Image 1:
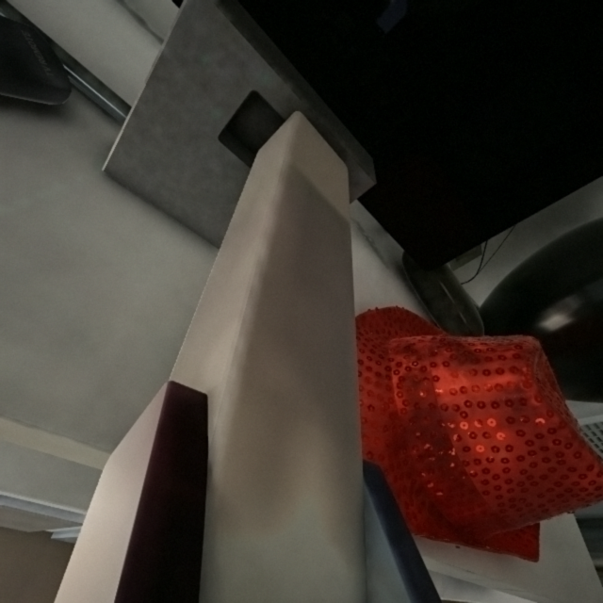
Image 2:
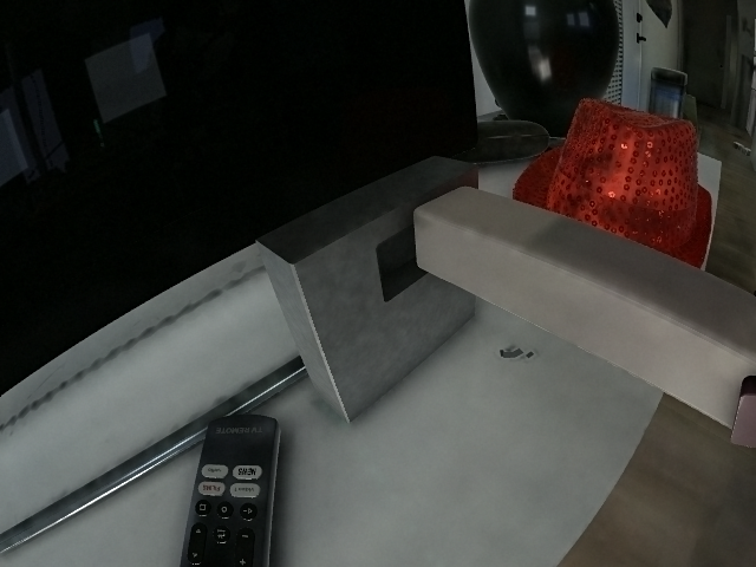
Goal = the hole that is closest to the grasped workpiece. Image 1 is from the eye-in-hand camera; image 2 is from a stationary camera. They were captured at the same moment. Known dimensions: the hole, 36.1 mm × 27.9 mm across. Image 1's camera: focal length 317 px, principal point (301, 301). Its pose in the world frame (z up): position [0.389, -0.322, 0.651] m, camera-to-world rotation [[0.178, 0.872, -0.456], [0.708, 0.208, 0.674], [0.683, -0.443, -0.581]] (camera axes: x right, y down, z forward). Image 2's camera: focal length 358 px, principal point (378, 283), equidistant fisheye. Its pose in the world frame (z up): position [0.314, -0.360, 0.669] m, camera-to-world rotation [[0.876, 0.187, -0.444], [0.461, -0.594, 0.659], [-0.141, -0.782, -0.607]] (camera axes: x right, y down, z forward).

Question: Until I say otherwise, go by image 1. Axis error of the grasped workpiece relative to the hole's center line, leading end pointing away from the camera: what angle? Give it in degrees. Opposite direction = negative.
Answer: 1

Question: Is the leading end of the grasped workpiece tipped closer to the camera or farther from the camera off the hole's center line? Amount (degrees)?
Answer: farther, 1°

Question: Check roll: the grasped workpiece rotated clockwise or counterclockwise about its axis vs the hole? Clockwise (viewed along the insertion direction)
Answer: clockwise

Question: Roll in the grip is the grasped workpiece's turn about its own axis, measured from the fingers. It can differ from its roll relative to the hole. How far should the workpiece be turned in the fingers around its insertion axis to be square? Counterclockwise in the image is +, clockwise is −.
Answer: 6°

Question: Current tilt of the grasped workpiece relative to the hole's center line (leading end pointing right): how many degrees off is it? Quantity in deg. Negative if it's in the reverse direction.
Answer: 1

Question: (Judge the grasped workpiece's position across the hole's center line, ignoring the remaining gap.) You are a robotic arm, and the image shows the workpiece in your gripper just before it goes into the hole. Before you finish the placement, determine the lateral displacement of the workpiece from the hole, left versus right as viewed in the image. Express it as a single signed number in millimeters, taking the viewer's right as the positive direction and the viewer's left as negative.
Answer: +17.6 mm

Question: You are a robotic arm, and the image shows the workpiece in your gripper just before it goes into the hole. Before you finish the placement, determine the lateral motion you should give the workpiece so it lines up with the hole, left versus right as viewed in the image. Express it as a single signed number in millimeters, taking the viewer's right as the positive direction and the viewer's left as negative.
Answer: -17.6 mm

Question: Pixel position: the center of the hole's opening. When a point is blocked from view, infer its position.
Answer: (266, 145)

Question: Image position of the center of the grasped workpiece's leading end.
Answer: (303, 158)

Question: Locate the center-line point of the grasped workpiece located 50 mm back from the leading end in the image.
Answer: (292, 220)

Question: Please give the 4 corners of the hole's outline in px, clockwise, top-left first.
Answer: (253, 87), (316, 152), (276, 191), (216, 138)

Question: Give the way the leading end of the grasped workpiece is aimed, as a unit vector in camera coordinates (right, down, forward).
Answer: [0.08, -0.73, 0.67]

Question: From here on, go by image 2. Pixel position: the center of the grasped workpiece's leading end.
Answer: (439, 223)

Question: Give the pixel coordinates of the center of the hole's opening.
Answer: (412, 255)

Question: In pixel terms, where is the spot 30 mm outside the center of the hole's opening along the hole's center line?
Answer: (472, 283)

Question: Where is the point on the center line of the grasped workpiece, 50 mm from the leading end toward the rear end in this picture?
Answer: (547, 266)

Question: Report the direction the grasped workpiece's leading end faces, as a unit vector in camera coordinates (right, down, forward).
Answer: [-0.65, -0.38, 0.66]

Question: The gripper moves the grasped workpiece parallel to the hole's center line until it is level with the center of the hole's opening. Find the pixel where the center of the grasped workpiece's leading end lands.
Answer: (435, 222)

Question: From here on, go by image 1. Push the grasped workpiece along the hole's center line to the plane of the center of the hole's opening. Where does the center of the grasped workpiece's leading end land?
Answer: (304, 156)
